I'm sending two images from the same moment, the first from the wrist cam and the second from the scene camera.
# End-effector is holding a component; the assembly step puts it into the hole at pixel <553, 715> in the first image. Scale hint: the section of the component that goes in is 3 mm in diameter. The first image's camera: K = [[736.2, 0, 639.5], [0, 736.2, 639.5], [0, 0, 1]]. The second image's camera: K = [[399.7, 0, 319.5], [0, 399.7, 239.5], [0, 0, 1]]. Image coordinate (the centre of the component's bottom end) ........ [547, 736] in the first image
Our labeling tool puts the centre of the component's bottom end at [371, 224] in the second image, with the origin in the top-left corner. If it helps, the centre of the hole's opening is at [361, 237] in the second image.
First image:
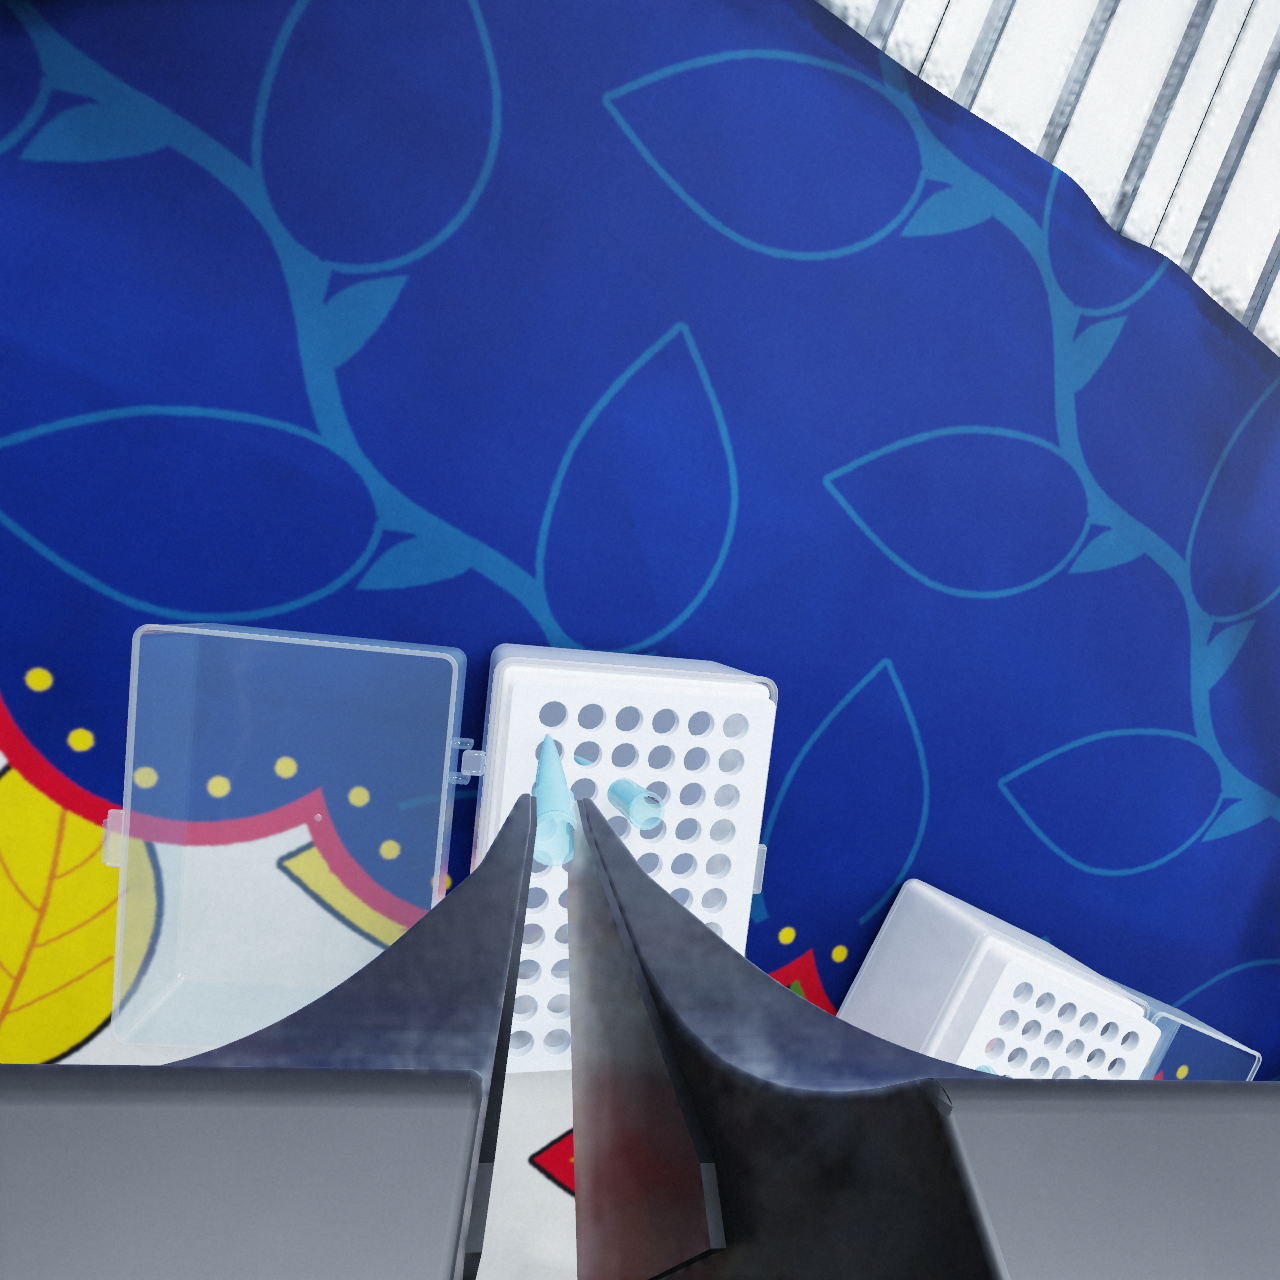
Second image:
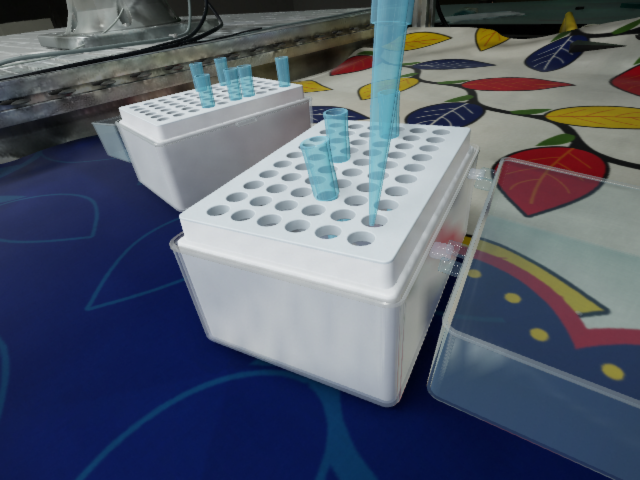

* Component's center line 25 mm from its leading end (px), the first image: [549, 763]
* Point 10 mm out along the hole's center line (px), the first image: [558, 723]
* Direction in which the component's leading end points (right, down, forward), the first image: [-0.14, -0.12, 0.98]
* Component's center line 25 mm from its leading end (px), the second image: [379, 142]
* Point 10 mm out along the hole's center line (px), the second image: [359, 207]
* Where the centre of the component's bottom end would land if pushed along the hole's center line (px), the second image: [372, 229]
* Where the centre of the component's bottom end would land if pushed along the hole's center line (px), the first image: [547, 734]
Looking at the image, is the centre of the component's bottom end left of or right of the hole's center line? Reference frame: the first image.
Left
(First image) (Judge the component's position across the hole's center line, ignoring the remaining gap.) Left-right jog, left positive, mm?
-1.8 mm
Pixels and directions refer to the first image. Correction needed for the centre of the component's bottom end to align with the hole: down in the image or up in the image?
Up
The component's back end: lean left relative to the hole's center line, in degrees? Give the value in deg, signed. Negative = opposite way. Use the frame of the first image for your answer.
6
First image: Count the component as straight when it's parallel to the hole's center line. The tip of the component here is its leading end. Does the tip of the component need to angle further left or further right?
Further left
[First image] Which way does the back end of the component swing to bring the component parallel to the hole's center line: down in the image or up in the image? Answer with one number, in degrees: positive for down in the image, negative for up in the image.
-1
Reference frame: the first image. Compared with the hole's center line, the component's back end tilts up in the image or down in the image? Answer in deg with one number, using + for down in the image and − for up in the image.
1
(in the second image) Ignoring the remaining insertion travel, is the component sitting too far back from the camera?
Yes.
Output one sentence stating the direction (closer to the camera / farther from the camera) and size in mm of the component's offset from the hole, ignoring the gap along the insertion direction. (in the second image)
The component is 4.4 mm farther from the camera.
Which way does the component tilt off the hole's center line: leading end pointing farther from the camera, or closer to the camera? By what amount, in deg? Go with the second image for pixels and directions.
1° farther
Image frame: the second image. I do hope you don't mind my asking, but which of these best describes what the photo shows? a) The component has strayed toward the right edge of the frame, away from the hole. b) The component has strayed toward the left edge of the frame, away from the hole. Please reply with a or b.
a
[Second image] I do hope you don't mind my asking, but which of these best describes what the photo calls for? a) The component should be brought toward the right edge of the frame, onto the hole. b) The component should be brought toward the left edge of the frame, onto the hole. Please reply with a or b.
b
